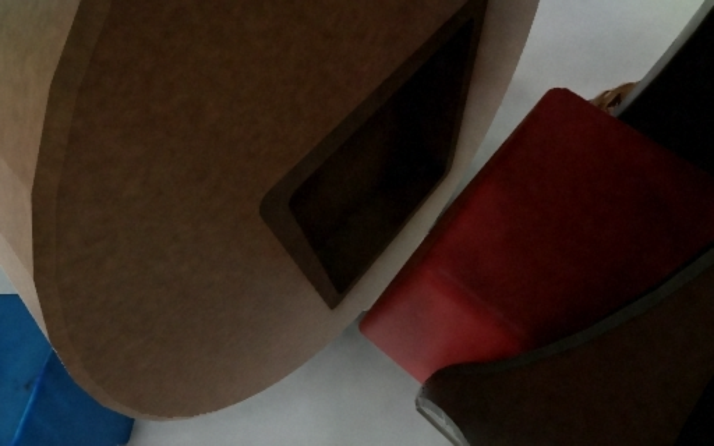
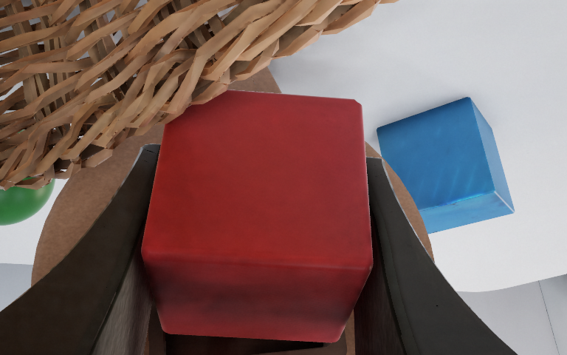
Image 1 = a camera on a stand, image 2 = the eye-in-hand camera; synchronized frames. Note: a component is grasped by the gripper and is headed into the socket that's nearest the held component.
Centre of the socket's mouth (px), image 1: (395, 181)
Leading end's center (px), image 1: (441, 221)
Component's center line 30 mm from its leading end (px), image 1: (559, 310)
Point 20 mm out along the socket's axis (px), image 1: (468, 226)
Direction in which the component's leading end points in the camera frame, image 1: [-0.77, -0.61, 0.15]
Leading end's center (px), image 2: (255, 260)
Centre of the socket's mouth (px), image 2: (243, 270)
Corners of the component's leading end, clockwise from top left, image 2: (184, 187), (334, 198), (338, 345), (161, 335)
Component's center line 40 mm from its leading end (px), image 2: (263, 186)
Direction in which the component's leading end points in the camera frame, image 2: [-0.08, 0.57, 0.81]
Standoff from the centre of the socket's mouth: 14.8 mm
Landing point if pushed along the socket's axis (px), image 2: (251, 271)
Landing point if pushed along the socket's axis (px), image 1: (387, 188)

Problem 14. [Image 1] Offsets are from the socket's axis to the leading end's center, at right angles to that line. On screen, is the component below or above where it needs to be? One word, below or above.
below

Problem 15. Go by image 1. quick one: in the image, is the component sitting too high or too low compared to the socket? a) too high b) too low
b

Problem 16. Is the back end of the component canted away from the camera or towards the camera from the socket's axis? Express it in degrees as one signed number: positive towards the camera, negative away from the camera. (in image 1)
-12

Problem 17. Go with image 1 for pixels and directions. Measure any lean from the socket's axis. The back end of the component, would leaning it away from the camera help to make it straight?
No

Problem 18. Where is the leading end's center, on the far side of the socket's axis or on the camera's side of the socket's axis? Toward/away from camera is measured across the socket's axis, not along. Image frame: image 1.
Camera's side

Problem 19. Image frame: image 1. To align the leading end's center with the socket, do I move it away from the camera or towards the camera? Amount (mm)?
Away, 1.7 mm

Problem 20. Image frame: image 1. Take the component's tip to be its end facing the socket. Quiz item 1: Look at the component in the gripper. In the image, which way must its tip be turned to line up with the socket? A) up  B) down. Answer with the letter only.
B

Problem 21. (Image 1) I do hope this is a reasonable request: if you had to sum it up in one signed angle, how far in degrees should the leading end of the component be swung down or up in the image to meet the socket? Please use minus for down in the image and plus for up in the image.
-5°

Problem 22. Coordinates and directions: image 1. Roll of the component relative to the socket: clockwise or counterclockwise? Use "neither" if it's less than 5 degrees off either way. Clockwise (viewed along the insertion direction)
Clockwise

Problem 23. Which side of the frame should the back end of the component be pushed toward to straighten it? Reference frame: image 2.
Right
